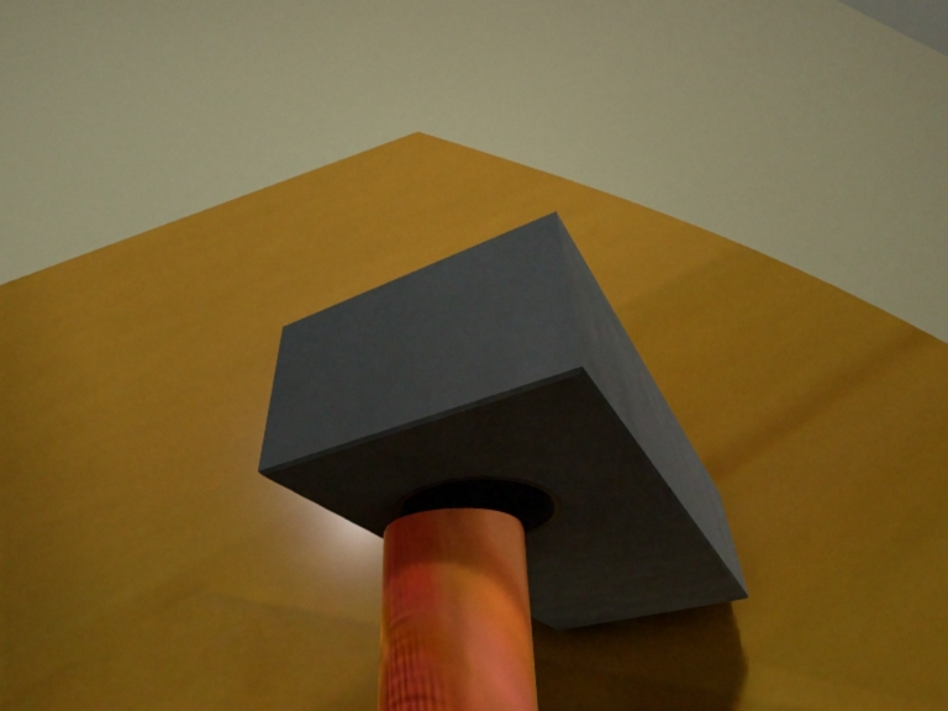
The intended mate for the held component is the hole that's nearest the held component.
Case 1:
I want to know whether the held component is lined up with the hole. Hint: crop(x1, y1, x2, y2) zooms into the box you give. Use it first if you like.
crop(300, 341, 670, 711)
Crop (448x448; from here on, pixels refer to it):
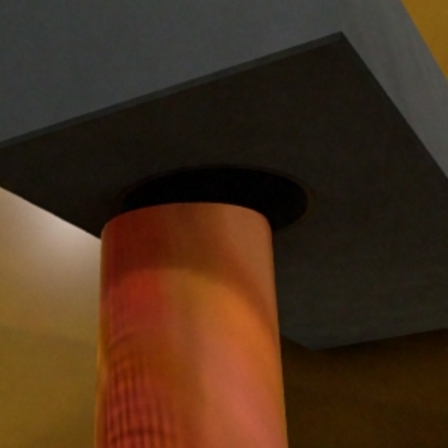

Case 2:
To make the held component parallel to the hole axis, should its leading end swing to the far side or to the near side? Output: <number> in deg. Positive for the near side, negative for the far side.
-5

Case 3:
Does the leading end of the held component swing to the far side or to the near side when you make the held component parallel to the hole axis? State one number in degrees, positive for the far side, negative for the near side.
5

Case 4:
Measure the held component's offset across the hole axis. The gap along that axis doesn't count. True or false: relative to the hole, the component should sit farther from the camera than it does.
False

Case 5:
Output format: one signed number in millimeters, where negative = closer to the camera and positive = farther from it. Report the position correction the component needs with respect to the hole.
-2.7

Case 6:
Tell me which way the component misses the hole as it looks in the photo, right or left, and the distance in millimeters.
Left, 4.5 millimeters

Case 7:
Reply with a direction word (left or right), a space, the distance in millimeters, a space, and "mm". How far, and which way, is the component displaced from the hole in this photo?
left 4.5 mm

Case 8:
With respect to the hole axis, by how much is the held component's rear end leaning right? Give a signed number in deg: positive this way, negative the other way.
1

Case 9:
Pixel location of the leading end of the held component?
(186, 228)

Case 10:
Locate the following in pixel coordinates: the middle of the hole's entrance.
(214, 209)

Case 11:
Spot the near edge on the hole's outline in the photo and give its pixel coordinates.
(214, 167)

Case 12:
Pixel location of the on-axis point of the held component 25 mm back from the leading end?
(191, 408)

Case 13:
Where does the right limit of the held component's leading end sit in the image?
(270, 224)

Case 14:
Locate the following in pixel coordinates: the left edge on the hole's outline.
(119, 212)

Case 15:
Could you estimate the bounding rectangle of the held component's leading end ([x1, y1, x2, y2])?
[101, 201, 270, 251]

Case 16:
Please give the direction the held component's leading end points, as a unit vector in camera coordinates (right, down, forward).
[-0.05, -0.85, 0.52]

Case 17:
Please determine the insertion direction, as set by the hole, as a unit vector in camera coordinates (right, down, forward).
[-0.04, -0.81, 0.59]

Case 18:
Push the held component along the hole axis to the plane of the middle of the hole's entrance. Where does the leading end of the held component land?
(185, 216)
